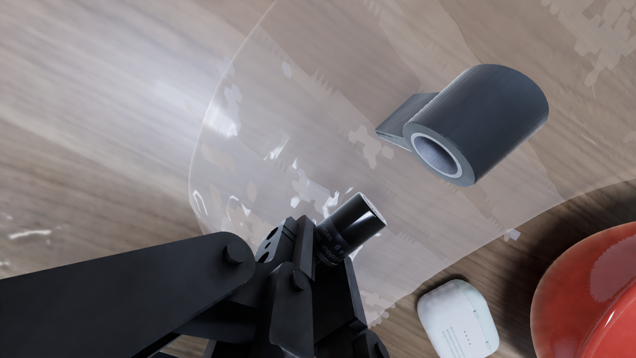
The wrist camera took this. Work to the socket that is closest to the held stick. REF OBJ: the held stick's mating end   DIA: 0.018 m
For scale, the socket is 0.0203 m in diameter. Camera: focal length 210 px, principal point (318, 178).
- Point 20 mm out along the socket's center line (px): (395, 189)
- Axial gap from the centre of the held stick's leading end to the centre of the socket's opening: 31.0 mm
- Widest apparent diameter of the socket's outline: 55 px
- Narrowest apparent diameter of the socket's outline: 21 px
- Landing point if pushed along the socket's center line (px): (430, 157)
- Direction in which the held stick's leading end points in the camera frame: [0.73, -0.65, -0.20]
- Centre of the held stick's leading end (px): (373, 207)
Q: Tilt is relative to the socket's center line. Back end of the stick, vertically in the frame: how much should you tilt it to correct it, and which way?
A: 2.8°, down
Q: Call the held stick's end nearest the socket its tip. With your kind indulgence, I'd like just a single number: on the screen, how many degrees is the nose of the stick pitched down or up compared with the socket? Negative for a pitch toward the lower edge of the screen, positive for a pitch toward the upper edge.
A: -2.8°
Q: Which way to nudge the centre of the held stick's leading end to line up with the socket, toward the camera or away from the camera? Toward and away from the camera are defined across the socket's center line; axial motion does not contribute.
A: Toward
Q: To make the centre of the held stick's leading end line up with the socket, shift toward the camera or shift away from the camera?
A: Toward
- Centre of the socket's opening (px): (434, 155)
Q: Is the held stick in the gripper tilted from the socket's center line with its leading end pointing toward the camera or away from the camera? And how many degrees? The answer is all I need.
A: 7.2° toward
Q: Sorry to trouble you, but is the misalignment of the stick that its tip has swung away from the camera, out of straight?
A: No
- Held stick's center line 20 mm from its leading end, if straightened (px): (338, 238)
